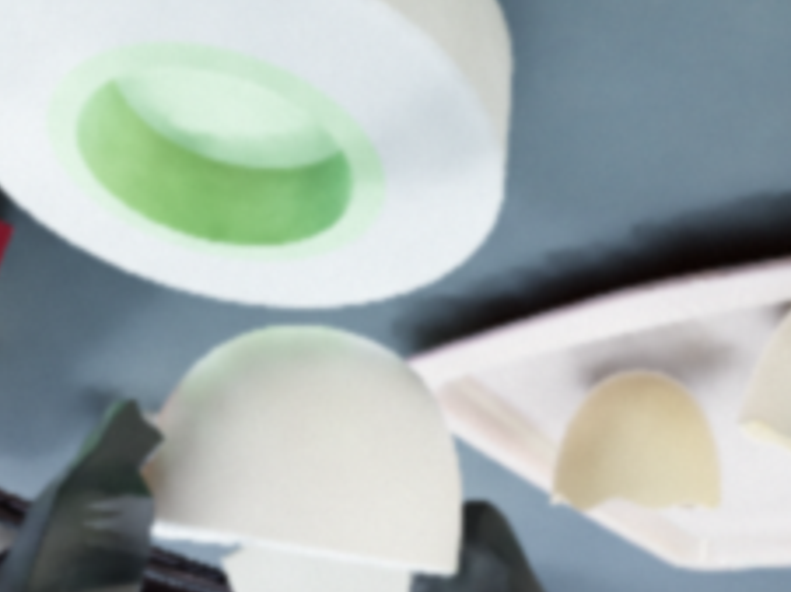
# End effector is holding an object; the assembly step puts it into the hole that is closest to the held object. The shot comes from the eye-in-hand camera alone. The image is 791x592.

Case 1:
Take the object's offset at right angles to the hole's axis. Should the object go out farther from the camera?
Yes

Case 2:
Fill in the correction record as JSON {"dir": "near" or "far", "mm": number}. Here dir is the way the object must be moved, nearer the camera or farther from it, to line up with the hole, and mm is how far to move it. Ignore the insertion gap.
{"dir": "far", "mm": 5.2}

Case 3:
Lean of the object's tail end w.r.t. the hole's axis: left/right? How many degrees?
3 degrees right

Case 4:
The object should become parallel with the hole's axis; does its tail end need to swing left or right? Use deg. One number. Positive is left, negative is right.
3

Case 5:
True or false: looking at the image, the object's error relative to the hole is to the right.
True

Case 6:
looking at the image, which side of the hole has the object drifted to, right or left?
right

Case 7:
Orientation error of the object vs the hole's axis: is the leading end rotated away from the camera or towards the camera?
towards

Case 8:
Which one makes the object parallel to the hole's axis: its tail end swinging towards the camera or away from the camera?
towards

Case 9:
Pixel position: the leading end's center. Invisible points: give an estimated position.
(326, 336)

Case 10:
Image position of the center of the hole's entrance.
(211, 168)

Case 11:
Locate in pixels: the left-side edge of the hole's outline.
(75, 135)

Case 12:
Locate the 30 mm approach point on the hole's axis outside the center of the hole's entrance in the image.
(153, 357)

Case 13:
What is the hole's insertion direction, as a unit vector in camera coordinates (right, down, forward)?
[0.19, -0.88, 0.43]

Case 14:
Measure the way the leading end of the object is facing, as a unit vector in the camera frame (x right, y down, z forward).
[0.17, -0.95, 0.27]

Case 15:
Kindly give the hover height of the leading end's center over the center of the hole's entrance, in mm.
23.7

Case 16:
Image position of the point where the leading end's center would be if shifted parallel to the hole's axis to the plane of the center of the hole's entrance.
(357, 183)

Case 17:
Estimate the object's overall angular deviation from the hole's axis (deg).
10
